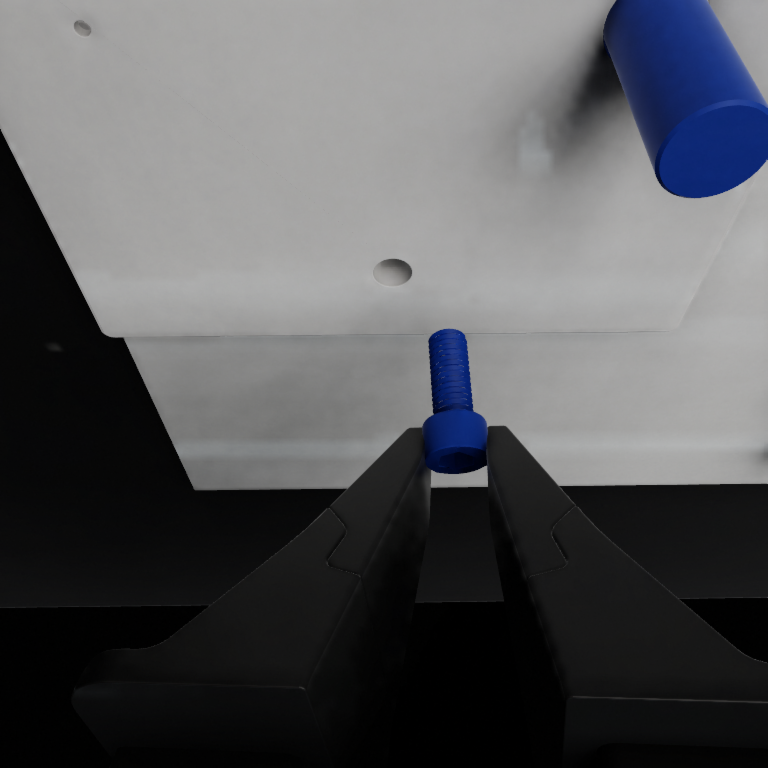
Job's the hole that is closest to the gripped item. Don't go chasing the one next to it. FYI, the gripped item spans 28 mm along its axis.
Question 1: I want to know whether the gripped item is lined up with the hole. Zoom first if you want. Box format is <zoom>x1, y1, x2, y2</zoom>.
<zoom>290, 180, 600, 490</zoom>
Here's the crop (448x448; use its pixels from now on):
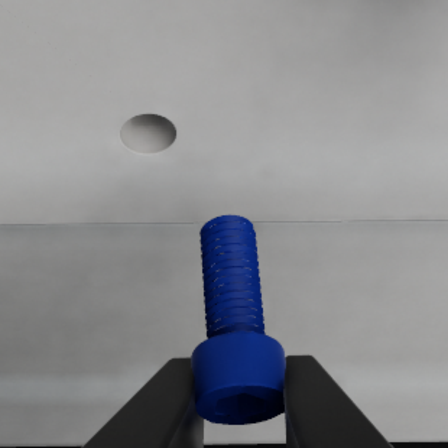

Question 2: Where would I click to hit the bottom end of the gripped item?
(227, 231)

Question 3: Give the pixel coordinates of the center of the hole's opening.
(148, 134)

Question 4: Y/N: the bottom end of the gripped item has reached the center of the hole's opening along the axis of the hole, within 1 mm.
no

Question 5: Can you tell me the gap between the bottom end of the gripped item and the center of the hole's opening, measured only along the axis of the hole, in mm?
23.7

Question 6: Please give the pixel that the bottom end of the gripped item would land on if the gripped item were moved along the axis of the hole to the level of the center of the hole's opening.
(217, 116)

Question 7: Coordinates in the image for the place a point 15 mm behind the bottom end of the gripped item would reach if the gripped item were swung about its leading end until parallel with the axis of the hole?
(234, 315)

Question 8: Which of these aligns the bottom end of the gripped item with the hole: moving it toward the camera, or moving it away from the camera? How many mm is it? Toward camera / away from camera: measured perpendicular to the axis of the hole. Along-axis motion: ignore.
3.1 mm away

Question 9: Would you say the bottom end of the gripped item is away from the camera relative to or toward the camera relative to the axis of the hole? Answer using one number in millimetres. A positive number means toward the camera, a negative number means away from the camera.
3.1

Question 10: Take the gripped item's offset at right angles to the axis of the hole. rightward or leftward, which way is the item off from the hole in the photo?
rightward

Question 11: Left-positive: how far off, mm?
-11.4 mm

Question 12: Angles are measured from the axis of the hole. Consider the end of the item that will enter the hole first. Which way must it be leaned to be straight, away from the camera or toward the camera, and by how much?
Away from the camera, 4°

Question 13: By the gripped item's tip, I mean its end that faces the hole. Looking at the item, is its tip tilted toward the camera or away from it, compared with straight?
toward
